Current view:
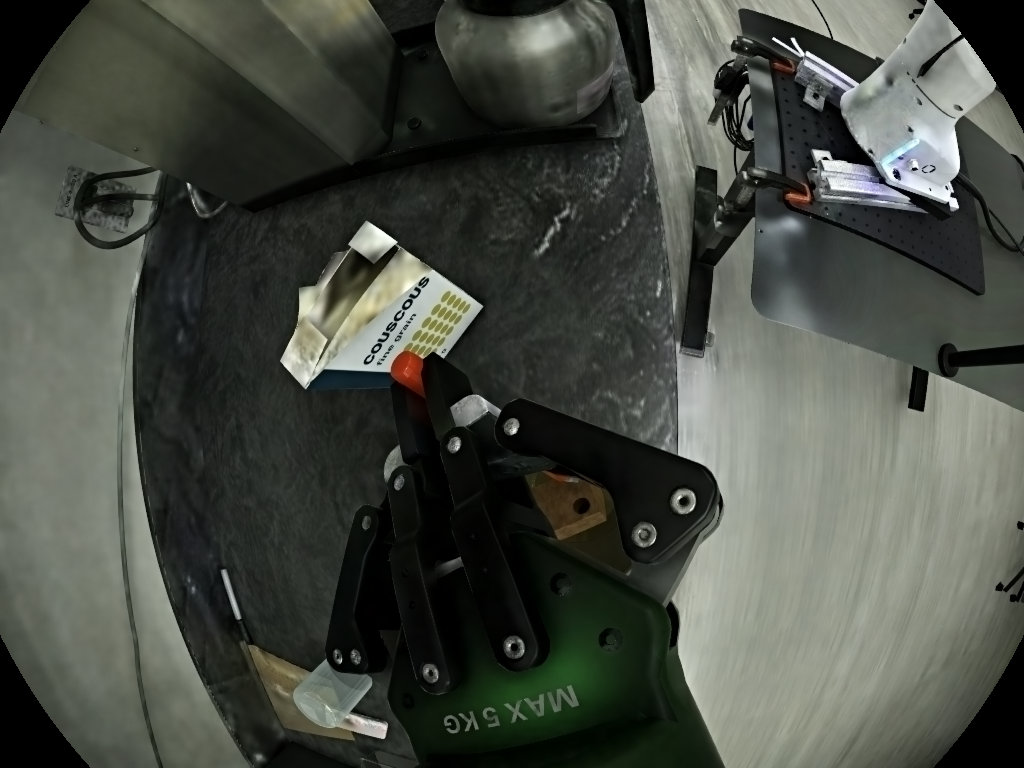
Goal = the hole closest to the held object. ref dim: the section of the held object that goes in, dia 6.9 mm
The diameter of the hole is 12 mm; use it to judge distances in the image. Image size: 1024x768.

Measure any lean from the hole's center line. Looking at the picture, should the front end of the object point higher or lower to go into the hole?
lower
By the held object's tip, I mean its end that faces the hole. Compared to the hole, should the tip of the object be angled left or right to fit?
Left.
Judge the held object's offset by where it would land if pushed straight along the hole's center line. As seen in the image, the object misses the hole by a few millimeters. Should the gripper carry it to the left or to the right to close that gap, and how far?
To the left, 7 mm
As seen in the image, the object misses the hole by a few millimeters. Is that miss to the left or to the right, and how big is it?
To the right, 7 mm
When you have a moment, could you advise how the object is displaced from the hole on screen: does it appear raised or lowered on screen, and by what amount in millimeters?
Raised, 4 mm
